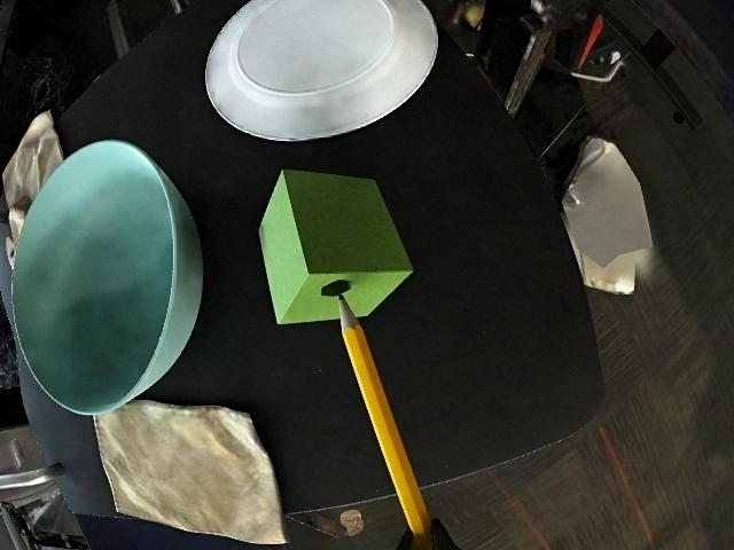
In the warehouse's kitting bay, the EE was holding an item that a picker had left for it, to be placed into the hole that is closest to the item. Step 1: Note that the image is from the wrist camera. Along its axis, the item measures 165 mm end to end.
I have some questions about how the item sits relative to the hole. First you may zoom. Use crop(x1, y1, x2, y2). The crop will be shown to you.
crop(300, 240, 420, 360)
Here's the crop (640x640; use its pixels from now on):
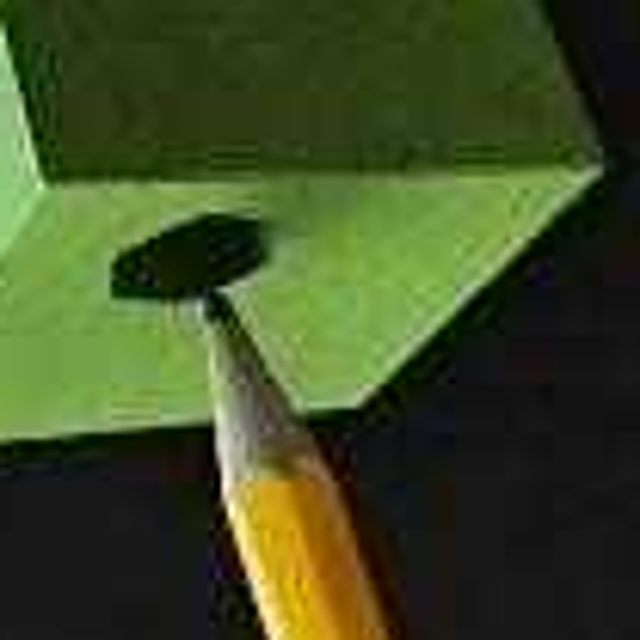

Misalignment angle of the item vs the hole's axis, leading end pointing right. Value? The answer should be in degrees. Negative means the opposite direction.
-1

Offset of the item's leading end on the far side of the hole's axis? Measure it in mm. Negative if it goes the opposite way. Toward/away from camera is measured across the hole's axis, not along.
-2.6

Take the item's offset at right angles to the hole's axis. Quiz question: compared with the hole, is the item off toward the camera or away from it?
Toward it

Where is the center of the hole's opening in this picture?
(195, 260)

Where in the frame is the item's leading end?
(212, 292)

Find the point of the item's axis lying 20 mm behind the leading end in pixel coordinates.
(300, 556)

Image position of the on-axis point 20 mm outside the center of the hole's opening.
(273, 510)

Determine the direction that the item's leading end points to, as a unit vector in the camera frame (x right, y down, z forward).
[-0.32, -0.89, 0.34]

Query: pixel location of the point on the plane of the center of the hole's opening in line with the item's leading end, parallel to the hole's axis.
(197, 243)

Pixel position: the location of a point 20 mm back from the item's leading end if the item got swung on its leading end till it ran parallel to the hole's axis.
(295, 552)

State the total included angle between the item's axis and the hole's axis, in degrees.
6°
